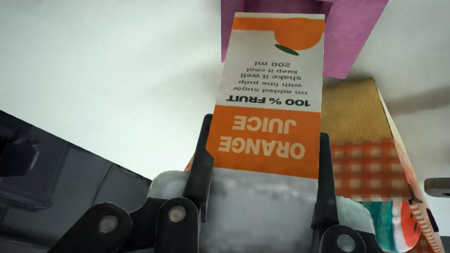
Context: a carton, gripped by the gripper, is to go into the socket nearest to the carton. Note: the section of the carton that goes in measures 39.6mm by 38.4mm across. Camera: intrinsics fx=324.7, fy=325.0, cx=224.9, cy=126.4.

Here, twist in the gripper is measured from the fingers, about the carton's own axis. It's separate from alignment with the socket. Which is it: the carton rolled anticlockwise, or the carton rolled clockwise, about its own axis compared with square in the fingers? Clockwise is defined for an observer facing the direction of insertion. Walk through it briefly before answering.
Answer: Across its leading end, its midline runs from (238, 43) to (318, 46)
Square in the fingers, that would run from (238, 38) to (317, 51)
So it's rolled about 9° anticlockwise
=> anticlockwise
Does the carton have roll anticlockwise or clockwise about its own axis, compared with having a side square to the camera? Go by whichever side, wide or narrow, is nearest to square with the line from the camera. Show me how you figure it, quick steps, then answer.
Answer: Across its leading end, its midline runs from (238, 43) to (318, 46)
Square to the camera, that would run from (238, 41) to (318, 48)
So it's rolled about 4° anticlockwise
=> anticlockwise
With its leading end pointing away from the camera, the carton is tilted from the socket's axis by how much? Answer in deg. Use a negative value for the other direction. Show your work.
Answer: Leading end at (277, 44)
50 mm back along its center line: (265, 137)
If it were straight, that would be at (266, 137)
The difference has a component of 0.1 px further from the camera
At about 1.08 px/mm, that's 0.1 / 1.08 = 0.1 mm
Its back end leans asin(0.1 / 50) = 0° that way
=> 0
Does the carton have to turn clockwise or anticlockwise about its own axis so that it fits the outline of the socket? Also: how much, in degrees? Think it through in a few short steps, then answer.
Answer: Across its leading end, its midline runs from (238, 43) to (318, 46)
Matched to the socket, that would run from (238, 39) to (317, 50)
So it's rolled about 7° anticlockwise
=> clockwise, 7°
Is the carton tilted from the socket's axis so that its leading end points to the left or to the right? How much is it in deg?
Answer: 0°
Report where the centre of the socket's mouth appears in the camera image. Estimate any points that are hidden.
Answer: (279, 31)
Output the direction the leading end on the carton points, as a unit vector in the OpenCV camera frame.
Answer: [0.17, -0.88, 0.45]
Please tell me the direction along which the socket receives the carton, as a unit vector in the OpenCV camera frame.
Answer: [0.17, -0.87, 0.46]
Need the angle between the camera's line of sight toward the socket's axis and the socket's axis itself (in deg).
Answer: 45°
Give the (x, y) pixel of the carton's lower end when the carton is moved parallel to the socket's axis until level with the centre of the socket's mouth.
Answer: (279, 30)
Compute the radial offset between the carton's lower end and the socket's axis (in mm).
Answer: 0.2 mm
